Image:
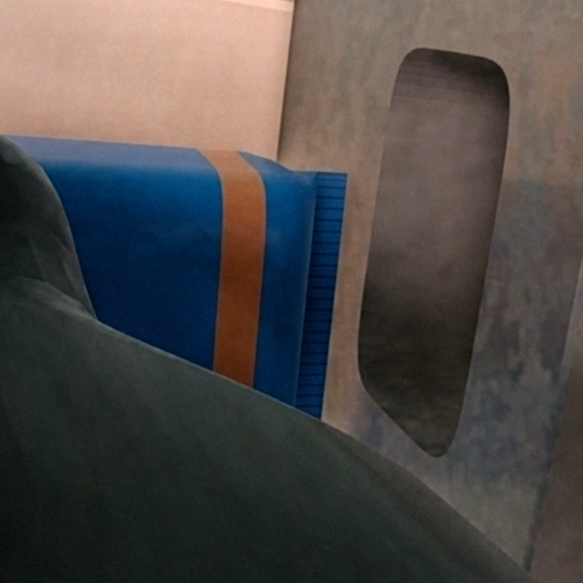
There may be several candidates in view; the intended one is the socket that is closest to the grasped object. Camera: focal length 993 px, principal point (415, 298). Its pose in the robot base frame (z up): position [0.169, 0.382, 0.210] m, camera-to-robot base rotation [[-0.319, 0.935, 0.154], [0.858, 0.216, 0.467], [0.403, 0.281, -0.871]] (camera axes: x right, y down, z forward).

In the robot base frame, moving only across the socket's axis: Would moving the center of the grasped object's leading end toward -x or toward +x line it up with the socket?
-x
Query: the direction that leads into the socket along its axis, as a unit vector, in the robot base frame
[-0.19, 0.98, 0.00]
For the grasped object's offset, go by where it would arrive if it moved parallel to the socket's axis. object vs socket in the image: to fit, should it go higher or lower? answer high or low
high
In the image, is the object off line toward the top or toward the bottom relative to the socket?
Toward the bottom
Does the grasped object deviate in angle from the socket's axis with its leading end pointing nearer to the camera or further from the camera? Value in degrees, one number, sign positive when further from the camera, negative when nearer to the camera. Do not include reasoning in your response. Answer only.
-3.4
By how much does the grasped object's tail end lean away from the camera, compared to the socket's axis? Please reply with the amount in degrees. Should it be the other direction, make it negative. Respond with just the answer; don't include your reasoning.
3.4
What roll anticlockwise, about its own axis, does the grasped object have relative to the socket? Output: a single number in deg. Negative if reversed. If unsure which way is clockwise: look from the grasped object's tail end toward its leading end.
-0.9
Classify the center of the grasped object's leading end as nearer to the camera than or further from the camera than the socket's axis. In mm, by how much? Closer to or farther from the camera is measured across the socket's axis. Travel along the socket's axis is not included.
26.0 mm further
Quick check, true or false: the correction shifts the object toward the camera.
True
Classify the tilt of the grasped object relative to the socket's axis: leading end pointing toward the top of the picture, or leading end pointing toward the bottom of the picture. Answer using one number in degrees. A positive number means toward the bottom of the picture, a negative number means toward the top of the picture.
-0.9
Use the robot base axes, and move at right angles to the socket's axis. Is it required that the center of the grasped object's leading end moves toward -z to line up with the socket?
No
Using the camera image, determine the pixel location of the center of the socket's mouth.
(422, 246)
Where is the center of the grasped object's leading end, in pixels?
(331, 320)
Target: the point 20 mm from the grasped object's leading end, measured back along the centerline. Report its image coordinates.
(214, 319)
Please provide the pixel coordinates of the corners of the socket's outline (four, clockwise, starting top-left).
(397, 43), (521, 61), (451, 479), (351, 378)
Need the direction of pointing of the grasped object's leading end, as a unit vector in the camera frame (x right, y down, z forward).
[0.93, 0.02, 0.37]
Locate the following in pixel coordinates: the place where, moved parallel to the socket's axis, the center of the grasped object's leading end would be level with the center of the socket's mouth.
(354, 320)
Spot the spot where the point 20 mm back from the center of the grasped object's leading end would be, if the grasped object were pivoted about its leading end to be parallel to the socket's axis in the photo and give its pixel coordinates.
(215, 317)
